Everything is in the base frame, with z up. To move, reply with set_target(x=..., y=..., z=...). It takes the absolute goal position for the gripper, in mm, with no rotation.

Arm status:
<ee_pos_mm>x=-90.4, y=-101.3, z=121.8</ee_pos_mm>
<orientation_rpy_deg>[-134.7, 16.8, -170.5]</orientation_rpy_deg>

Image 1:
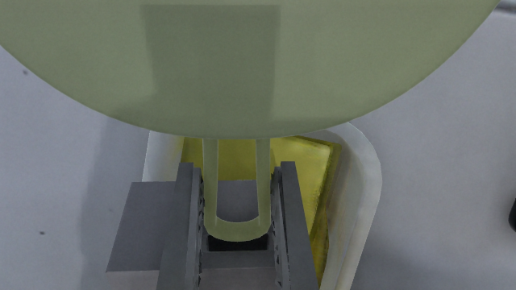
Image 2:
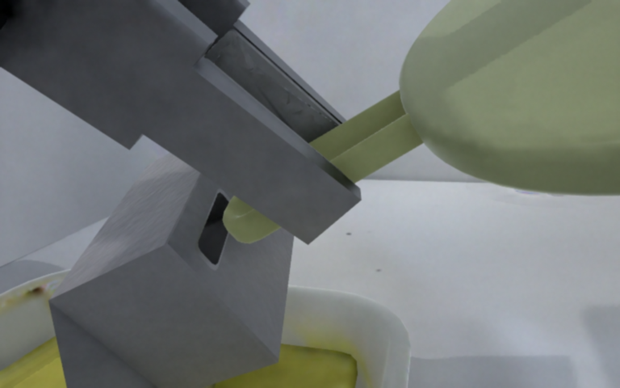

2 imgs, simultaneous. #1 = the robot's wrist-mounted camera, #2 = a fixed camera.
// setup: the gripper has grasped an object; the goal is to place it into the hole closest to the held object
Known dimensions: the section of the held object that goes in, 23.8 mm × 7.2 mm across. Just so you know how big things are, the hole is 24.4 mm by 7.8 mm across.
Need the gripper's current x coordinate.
-90.4
